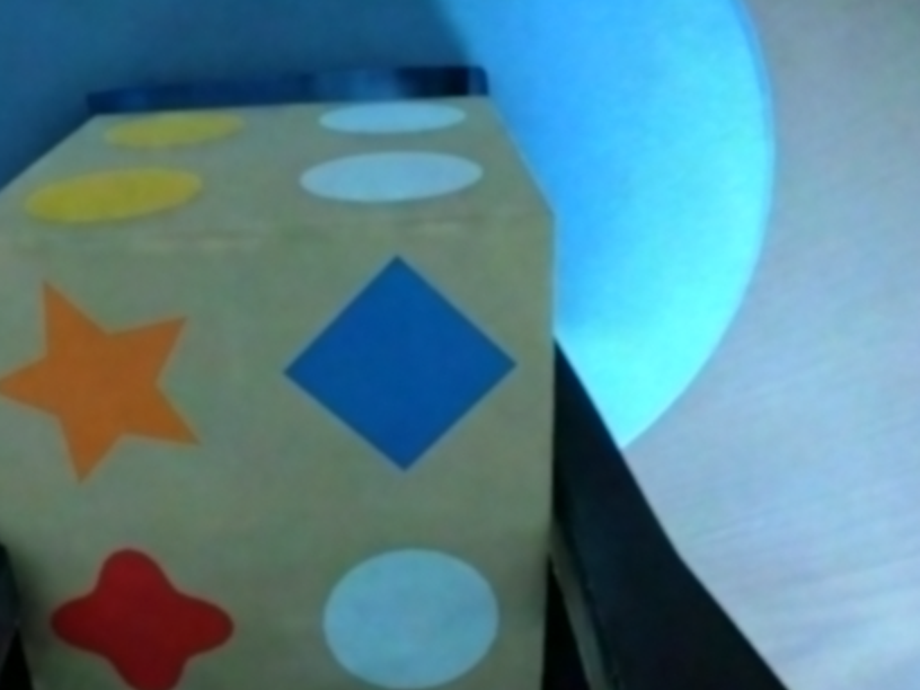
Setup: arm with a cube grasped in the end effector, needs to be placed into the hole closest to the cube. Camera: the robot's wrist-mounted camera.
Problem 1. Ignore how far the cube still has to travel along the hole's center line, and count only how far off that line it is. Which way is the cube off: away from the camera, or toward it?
away
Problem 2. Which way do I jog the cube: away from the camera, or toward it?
toward
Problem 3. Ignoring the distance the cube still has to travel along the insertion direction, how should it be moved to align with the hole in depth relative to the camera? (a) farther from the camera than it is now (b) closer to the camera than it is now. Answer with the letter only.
b
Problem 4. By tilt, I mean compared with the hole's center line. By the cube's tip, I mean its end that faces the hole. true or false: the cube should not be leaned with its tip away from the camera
true
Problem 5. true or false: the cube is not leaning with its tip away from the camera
false
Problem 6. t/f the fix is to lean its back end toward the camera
false
